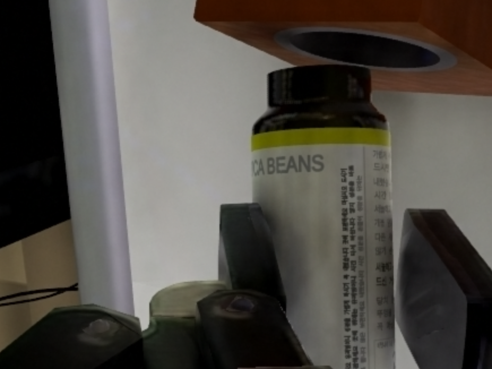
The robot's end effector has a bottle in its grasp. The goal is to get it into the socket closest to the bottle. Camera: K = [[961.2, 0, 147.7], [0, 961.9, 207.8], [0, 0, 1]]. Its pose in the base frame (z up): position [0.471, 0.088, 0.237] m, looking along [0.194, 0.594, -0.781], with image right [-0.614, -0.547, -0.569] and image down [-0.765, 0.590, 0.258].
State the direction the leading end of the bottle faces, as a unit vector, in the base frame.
[0.78, -0.56, -0.27]
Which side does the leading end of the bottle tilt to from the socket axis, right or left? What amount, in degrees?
left, 11°
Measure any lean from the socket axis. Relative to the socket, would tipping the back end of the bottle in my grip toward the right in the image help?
No
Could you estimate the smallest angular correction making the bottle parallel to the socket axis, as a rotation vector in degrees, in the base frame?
[1, 6, -9]
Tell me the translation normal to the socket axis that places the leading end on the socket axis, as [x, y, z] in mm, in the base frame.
[-5.3, -3.7, -2.8]
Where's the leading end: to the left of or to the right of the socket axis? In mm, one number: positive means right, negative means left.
-7
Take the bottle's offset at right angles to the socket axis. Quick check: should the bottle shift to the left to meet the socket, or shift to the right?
It should shift to the right.
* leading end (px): (318, 73)
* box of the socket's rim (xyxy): [289, 31, 439, 68]
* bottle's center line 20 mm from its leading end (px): (320, 186)
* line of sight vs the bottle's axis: 81°
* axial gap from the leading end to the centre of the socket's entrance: 5 mm
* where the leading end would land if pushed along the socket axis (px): (323, 44)
